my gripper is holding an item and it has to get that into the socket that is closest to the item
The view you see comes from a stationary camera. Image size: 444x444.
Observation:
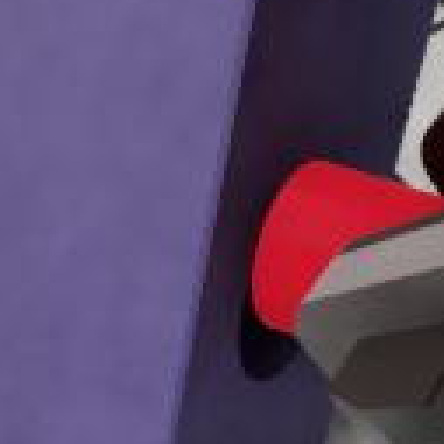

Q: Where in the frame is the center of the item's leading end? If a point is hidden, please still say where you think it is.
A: [296, 245]
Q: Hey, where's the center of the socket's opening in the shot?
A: [290, 293]
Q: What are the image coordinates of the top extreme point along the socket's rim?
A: [321, 202]
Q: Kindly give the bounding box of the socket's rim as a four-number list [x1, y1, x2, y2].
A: [238, 200, 334, 381]
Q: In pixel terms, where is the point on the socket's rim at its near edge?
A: [249, 282]
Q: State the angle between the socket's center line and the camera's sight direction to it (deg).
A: 67 deg
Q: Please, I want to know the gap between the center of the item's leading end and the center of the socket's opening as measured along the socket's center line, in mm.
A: 1.3 mm
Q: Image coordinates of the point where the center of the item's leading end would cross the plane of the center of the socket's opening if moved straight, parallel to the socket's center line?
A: [284, 241]
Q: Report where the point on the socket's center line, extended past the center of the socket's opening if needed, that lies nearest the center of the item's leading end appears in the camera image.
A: [301, 297]
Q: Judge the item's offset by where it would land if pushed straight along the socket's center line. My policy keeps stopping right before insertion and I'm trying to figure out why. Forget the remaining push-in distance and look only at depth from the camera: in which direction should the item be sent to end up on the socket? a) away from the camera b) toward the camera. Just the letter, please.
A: a
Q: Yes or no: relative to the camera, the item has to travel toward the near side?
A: No
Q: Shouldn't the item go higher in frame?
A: No
